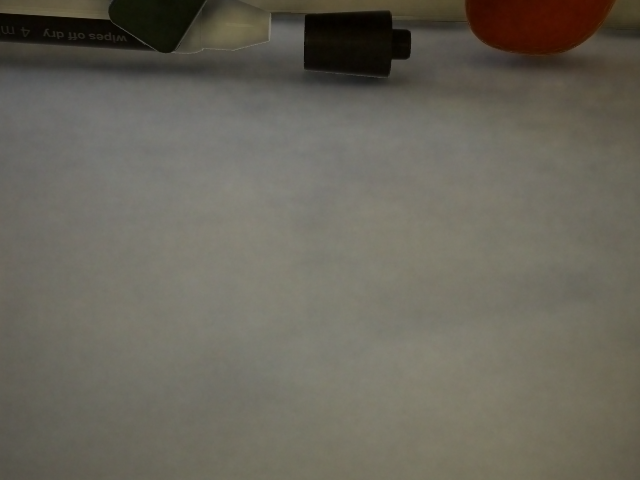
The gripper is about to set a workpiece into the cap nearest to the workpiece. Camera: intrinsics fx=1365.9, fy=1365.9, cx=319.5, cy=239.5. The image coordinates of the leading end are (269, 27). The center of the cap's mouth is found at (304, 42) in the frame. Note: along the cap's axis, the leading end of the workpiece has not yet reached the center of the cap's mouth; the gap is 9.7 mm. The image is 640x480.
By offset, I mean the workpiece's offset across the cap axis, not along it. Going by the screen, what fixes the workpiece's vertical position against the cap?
Bring it lower

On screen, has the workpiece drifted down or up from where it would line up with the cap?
Up

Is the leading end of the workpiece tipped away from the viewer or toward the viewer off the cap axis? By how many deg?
4 degrees toward

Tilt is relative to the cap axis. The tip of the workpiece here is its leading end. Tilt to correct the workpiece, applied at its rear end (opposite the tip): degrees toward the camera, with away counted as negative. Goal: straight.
4°

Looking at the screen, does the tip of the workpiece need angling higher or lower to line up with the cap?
Higher
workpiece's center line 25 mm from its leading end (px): (181, 21)
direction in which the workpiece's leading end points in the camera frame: [1.00, 0.07, -0.04]
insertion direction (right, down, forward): [1.00, 0.02, 0.03]
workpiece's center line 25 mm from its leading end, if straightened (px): (181, 24)
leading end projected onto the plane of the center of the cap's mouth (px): (304, 27)
